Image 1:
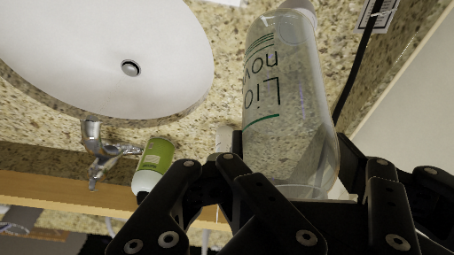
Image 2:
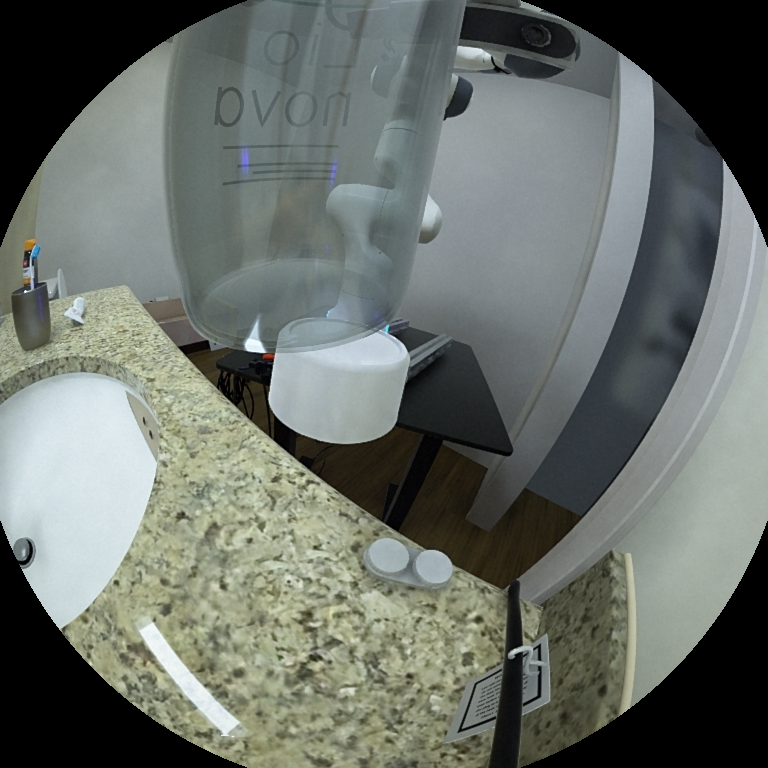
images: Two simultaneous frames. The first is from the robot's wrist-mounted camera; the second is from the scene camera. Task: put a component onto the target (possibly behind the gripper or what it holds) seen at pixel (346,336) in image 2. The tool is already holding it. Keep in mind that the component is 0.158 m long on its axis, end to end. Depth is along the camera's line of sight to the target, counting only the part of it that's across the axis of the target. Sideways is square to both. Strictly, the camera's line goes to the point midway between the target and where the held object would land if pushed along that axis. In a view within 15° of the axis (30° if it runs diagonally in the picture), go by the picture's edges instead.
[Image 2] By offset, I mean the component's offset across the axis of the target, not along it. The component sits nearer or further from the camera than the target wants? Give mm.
Further, 4.8 mm.
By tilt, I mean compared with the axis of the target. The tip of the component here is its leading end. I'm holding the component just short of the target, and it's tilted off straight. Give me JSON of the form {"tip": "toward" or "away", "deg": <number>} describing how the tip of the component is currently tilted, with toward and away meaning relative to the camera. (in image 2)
{"tip": "away", "deg": 13}
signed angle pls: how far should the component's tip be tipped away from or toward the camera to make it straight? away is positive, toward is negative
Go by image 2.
-13°
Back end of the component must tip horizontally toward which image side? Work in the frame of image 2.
Right
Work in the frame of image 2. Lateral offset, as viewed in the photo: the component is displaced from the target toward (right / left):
Left
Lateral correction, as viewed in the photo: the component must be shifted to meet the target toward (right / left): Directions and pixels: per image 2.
Right
